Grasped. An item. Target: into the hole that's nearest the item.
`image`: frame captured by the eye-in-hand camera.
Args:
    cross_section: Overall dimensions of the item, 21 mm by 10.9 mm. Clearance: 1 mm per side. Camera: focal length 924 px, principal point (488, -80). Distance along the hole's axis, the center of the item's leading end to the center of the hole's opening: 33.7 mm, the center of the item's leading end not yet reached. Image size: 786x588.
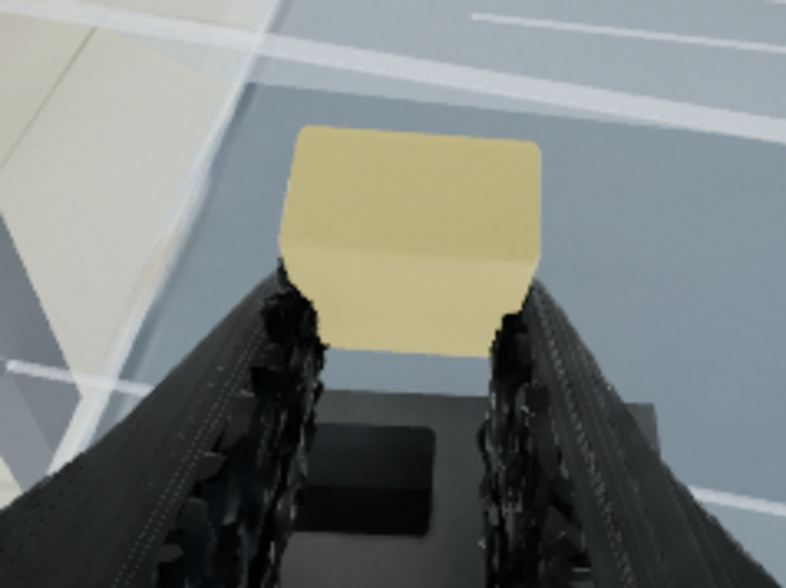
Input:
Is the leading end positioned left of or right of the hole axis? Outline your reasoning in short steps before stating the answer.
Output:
Leading end at (411, 301), hole at (342, 476)
Gap along the axis ≈ 33.7 mm
Pushed straight in, it lands at (410, 442)
Its miss has a component of 69.8 px right
Scale that way ≈ 7.83 px/mm
Offset = 69.8 / 7.83 = 8.9 mm
So: Right

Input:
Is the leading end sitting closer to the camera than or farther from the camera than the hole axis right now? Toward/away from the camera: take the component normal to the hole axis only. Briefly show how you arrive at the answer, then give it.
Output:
Leading end at (411, 301), hole at (342, 476)
Gap along the axis ≈ 33.7 mm
Pushed straight in, it lands at (410, 442)
Its miss has a component of 24.7 px farther from the camera
Scale that way ≈ 8.18 px/mm
Offset = 24.7 / 8.18 = 3.0 mm
So: Farther

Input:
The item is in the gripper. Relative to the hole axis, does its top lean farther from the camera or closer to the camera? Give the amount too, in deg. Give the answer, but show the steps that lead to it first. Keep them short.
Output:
If it were straight, the item would be seen about 31° from end-on
It's seen about 15° from end-on
Its top leans 31 - 15 = 16° closer to the camera, so its leading end points farther from the camera
So: Closer, 16 degrees
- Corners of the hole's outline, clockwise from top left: (263, 419), (436, 427), (429, 537), (240, 529)
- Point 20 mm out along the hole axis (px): (335, 399)
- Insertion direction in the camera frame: [-0.05, 0.80, 0.60]
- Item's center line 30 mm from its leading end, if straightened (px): (411, 117)
